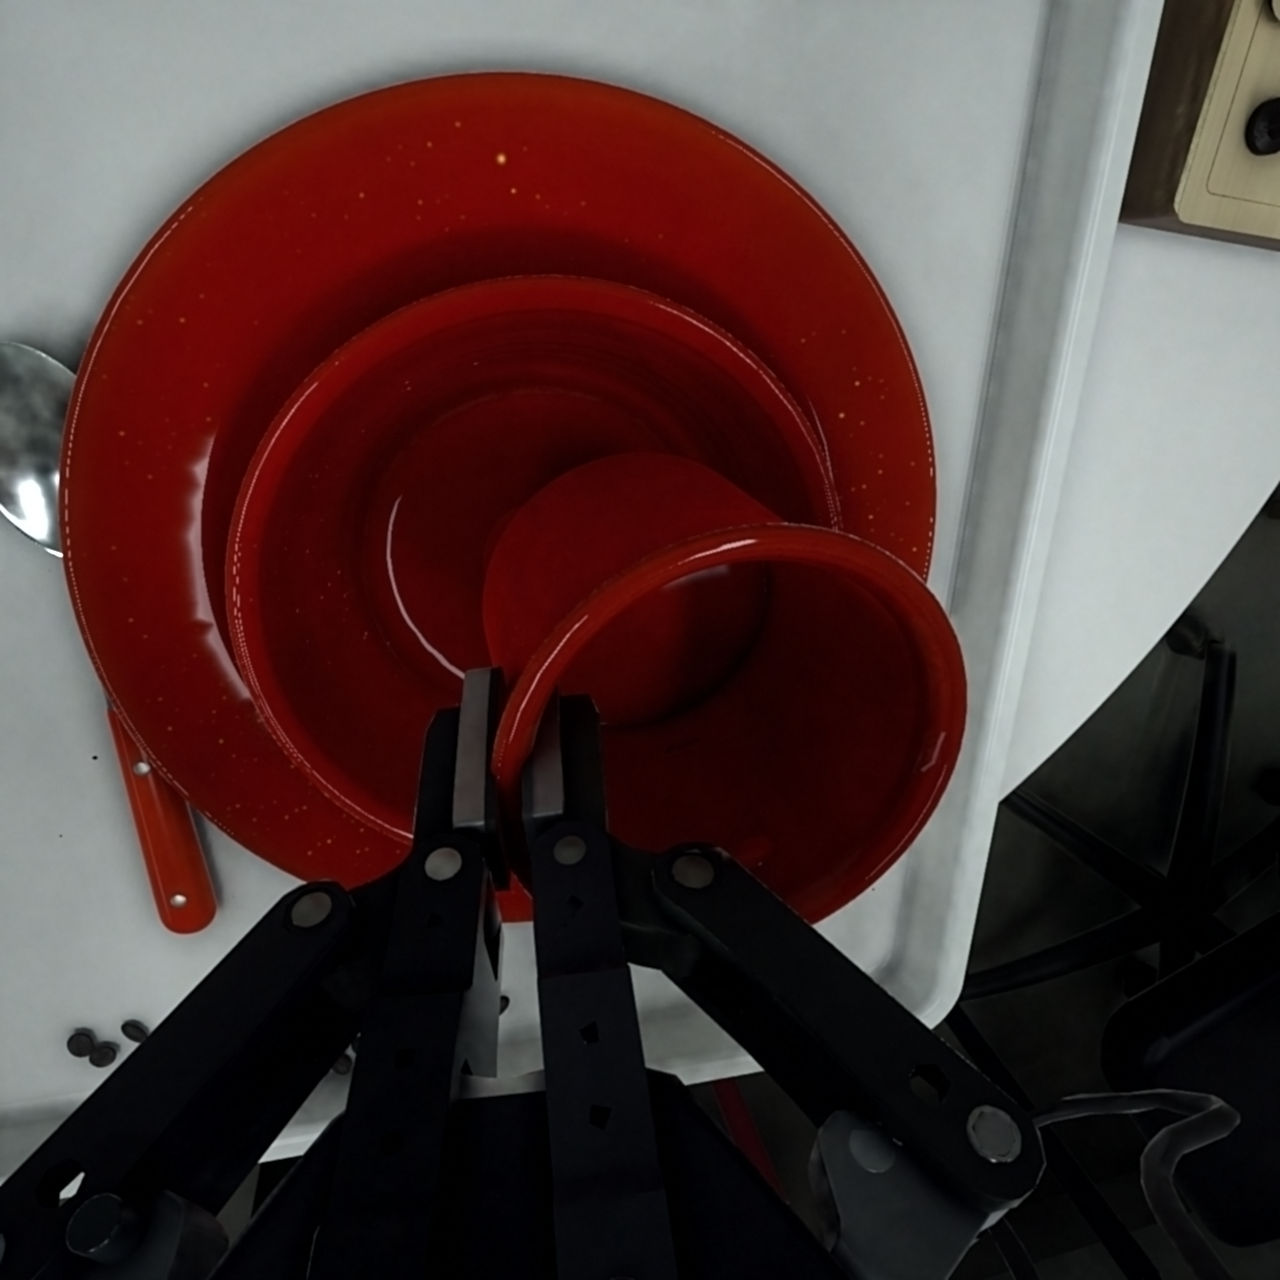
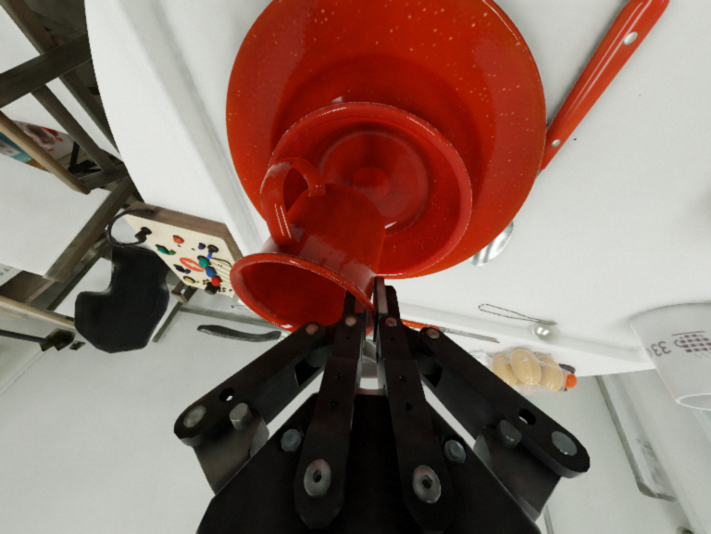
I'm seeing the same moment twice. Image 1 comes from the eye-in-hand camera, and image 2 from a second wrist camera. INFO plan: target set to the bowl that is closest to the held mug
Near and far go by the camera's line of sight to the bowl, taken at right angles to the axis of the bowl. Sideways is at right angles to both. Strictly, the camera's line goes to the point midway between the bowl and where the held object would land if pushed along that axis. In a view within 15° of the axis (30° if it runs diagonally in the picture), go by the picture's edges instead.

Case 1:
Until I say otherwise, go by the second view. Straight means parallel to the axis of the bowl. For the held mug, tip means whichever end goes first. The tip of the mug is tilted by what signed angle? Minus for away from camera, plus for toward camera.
-3°

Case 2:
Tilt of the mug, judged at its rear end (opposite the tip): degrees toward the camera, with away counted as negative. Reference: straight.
3°

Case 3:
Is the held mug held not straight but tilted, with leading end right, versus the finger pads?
yes

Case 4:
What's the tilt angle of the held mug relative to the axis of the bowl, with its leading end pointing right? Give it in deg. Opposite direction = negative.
+3

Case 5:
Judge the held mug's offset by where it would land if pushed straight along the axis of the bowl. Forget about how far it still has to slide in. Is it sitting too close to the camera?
No

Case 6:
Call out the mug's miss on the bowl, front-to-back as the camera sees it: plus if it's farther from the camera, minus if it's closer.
+7.3 mm
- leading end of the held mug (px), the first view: (632, 599)
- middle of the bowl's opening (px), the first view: (560, 609)
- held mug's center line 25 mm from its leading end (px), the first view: (658, 638)
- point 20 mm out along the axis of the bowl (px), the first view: (571, 636)
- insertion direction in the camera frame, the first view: [-0.22, -0.37, 0.90]
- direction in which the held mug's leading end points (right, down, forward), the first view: [-0.26, -0.42, 0.87]
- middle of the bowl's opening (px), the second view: (362, 222)
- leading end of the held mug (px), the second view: (339, 226)
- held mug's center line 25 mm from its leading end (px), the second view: (330, 246)
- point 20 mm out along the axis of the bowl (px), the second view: (357, 238)
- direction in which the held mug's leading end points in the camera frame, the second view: [0.23, -0.74, 0.64]
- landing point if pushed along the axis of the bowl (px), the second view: (340, 221)
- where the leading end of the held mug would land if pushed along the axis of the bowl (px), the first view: (627, 591)
